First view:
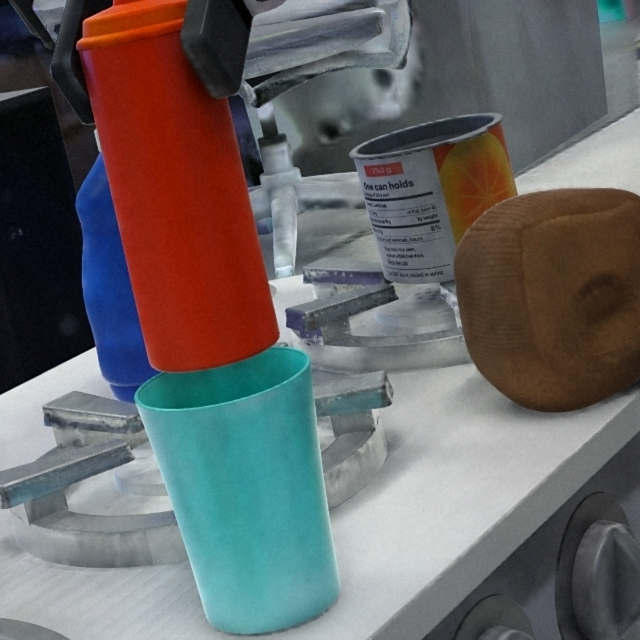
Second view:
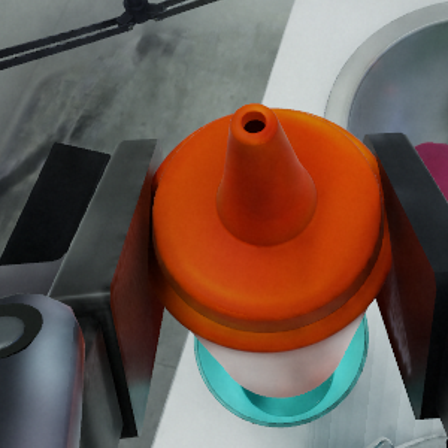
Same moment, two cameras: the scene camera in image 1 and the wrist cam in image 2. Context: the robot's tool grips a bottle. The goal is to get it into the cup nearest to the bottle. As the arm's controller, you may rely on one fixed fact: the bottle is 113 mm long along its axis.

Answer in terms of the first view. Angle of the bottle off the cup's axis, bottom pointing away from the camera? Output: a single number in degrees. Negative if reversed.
-1
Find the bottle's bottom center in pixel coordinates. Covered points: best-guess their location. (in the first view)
[215, 351]
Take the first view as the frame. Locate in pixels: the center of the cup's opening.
[222, 376]
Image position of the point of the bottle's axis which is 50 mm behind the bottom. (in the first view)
[174, 169]
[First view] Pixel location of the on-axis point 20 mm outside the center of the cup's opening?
[205, 306]
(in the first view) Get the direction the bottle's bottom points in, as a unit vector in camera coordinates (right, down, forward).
[0.20, 0.95, 0.24]
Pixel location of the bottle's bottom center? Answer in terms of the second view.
[281, 327]
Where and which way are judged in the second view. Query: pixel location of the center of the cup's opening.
[281, 333]
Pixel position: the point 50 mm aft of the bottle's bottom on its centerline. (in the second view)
[276, 281]
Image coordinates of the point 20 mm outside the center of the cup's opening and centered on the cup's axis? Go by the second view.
[279, 318]
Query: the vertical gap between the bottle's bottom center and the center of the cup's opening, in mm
7 mm
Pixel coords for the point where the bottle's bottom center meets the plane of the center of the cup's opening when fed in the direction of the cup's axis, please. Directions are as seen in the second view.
[282, 332]
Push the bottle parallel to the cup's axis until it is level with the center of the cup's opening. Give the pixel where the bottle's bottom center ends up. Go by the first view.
[221, 376]
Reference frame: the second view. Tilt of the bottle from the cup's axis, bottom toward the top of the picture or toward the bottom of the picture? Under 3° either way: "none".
none
